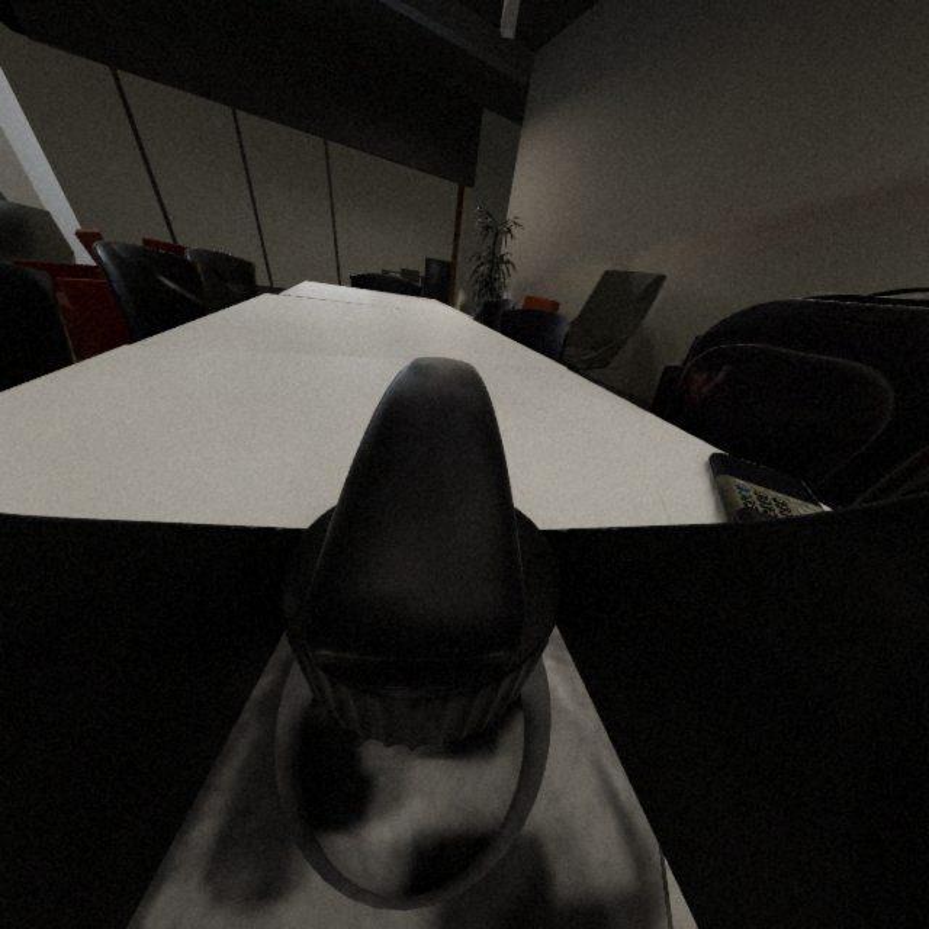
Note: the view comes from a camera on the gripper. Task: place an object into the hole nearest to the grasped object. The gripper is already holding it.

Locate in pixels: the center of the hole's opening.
(424, 668)
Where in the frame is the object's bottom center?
(427, 597)
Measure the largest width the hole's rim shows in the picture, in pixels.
352
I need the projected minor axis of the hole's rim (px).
270
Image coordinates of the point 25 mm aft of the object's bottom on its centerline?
(431, 533)
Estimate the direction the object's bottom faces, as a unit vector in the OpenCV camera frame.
[-0.10, 0.89, 0.44]
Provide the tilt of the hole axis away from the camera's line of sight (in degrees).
18
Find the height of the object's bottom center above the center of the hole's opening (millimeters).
10.2
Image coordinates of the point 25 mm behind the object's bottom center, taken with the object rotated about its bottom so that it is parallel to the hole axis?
(433, 544)
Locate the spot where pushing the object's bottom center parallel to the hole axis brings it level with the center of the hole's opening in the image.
(425, 614)
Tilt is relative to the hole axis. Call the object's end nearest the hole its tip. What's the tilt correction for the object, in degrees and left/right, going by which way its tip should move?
2° left
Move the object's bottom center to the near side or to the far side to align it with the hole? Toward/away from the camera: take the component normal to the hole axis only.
Near side
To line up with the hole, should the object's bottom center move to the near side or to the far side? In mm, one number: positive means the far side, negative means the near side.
-15.1
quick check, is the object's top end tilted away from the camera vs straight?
yes
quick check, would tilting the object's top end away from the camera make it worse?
yes
